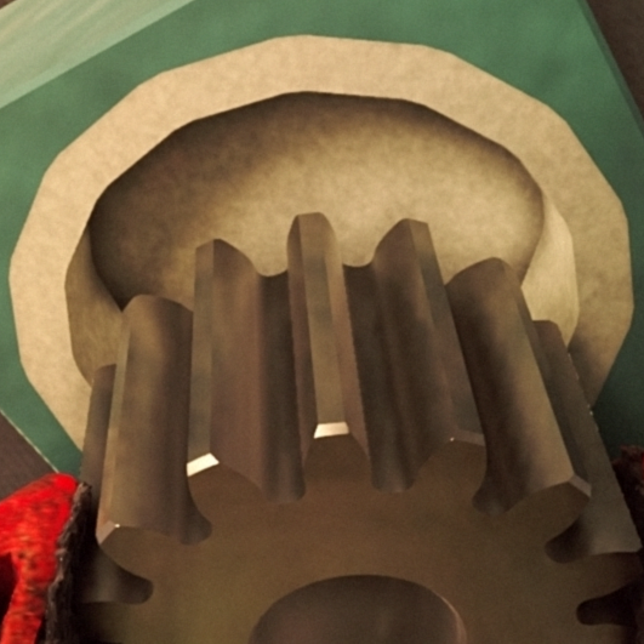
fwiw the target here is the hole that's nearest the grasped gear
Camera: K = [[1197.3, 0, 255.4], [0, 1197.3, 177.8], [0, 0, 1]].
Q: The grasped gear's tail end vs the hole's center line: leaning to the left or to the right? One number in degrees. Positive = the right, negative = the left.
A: 1
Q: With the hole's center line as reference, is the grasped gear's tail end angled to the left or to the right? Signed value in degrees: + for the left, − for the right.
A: -1
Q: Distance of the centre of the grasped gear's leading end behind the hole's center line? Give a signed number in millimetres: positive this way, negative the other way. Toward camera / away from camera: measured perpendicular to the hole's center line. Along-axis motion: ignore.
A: 6
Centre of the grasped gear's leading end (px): [330, 409]
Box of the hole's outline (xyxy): [66, 93, 575, 501]
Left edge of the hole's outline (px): [67, 336]
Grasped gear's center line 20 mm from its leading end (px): [350, 590]
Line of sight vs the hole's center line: 38°
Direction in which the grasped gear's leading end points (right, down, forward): [-0.02, -0.52, 0.86]
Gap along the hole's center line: 6 mm
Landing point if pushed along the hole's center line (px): [327, 368]
